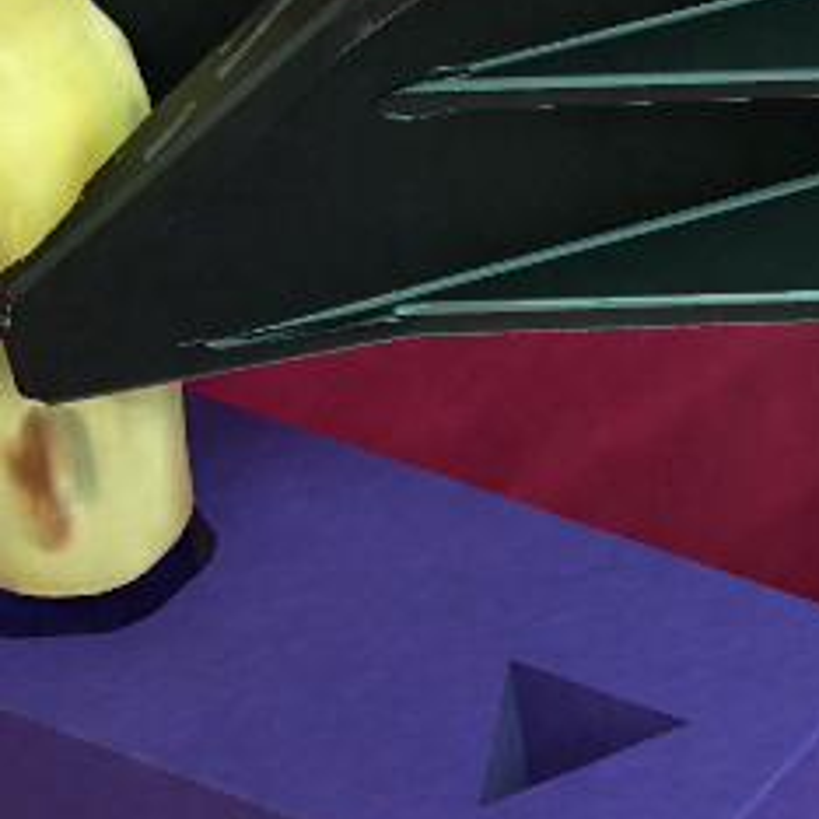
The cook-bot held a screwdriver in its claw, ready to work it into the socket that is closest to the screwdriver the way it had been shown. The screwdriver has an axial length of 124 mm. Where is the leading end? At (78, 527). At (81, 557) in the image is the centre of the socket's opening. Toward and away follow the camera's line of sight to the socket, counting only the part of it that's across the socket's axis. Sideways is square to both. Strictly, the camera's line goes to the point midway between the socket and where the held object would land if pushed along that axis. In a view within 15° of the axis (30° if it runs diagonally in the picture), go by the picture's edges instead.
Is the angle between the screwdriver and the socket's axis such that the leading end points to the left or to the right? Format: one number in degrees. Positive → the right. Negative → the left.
-2

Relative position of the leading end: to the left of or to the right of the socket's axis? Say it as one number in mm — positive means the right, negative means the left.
0.3

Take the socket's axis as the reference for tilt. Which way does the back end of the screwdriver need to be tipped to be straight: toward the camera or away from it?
The back end needs to be tipped away from the camera.

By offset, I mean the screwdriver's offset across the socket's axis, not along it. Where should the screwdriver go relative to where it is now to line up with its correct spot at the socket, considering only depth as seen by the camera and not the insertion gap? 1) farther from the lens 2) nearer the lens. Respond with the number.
1

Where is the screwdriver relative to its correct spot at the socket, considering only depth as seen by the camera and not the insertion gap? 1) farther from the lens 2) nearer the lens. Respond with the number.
2

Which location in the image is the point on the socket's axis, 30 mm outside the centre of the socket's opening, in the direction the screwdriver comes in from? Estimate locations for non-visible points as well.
(13, 259)

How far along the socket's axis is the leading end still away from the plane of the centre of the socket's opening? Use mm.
6.7 mm

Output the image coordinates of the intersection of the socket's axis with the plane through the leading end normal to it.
(66, 493)

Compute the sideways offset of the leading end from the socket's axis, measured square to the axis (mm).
4.8

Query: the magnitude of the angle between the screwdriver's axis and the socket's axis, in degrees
8
